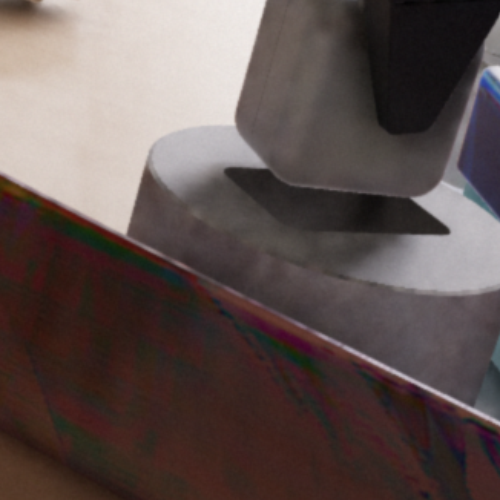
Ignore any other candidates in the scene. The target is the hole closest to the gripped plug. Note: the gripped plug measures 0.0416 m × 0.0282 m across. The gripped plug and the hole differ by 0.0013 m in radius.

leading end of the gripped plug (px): (330, 171)
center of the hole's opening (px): (337, 201)
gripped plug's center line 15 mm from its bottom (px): (350, 107)
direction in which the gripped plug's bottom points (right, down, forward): [-0.27, 0.91, 0.32]
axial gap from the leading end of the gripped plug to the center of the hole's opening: 3.4 mm
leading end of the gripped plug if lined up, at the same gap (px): (342, 186)
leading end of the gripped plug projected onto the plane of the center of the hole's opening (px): (326, 185)
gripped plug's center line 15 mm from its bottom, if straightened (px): (350, 107)
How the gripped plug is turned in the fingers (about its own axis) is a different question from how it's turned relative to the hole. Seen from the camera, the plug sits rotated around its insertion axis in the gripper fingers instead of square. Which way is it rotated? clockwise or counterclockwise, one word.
clockwise
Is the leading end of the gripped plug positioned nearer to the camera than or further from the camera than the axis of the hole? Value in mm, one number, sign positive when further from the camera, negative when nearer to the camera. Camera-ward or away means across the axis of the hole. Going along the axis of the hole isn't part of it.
7.5
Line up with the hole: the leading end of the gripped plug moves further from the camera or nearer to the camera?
nearer
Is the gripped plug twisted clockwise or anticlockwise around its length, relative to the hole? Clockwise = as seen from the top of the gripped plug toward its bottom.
clockwise
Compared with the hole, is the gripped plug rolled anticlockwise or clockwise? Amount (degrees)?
8° clockwise
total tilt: 1°
